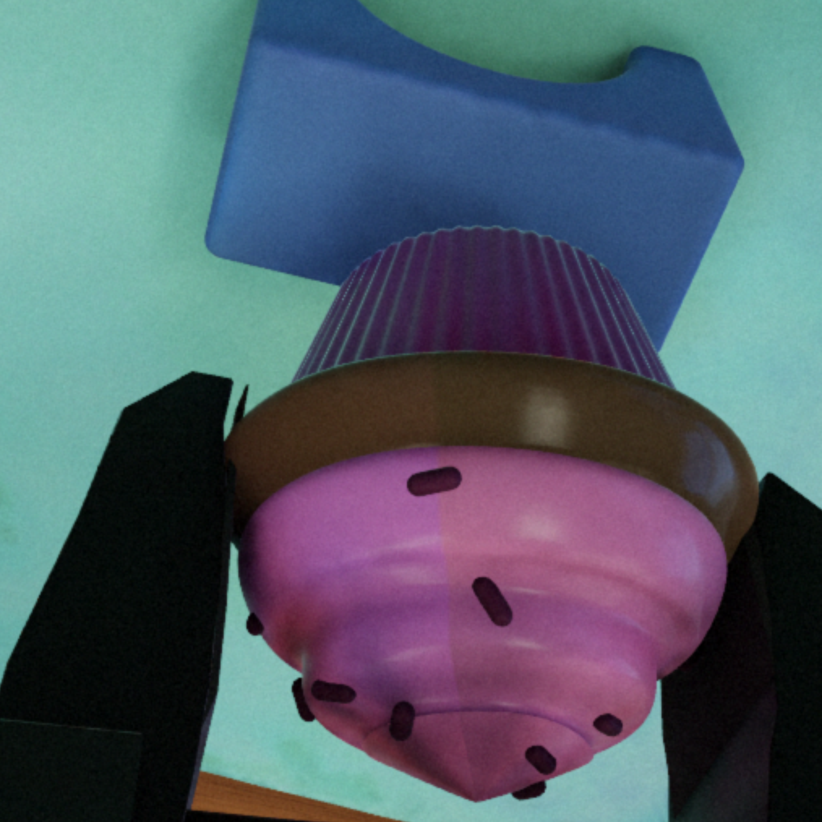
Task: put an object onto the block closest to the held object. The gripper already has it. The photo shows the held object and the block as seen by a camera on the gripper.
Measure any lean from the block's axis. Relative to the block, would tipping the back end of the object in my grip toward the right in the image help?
Yes

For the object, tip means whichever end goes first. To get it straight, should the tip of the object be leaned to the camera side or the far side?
Lean it 20° to the far side.
